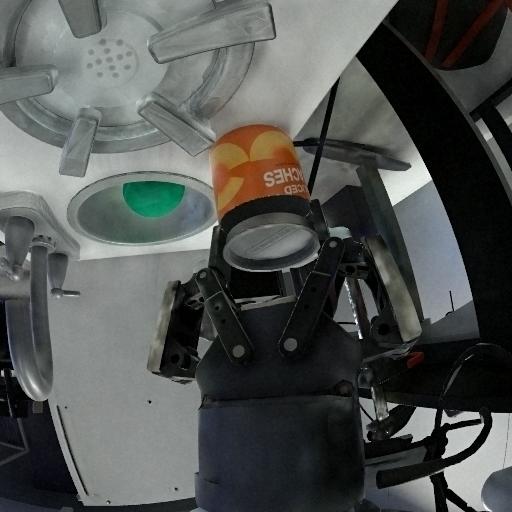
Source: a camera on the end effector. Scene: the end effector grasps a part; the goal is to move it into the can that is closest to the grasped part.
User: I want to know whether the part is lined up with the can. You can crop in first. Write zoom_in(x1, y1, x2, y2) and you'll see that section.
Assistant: zoom_in(170, 140, 340, 310)
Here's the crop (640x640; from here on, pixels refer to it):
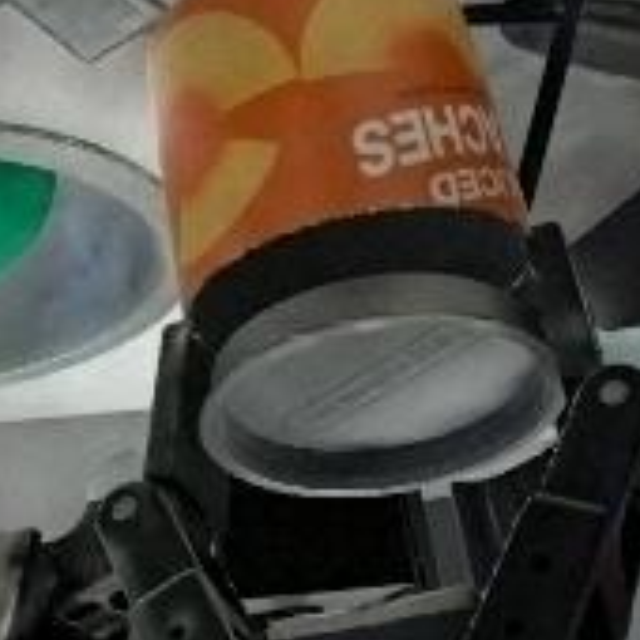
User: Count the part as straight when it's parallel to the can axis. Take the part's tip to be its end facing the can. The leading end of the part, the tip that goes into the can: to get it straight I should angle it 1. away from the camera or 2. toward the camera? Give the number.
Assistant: 2
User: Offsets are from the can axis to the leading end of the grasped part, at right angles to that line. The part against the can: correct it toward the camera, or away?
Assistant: toward the camera
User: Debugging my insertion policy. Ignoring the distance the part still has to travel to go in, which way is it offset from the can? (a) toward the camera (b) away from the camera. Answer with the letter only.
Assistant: b
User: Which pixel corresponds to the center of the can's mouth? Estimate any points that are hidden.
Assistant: (362, 291)
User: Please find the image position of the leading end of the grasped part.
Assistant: (379, 373)
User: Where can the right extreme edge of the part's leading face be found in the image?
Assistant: (544, 346)
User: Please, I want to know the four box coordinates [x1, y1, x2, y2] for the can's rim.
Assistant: [190, 206, 529, 354]
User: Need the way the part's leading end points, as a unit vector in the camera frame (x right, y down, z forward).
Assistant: [-0.11, -0.89, 0.45]
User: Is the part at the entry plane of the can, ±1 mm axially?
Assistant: no
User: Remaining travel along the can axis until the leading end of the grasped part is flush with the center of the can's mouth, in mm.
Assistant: 14 mm
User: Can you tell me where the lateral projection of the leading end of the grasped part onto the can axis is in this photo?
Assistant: (378, 363)
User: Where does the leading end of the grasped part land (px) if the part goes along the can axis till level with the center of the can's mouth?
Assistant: (364, 304)
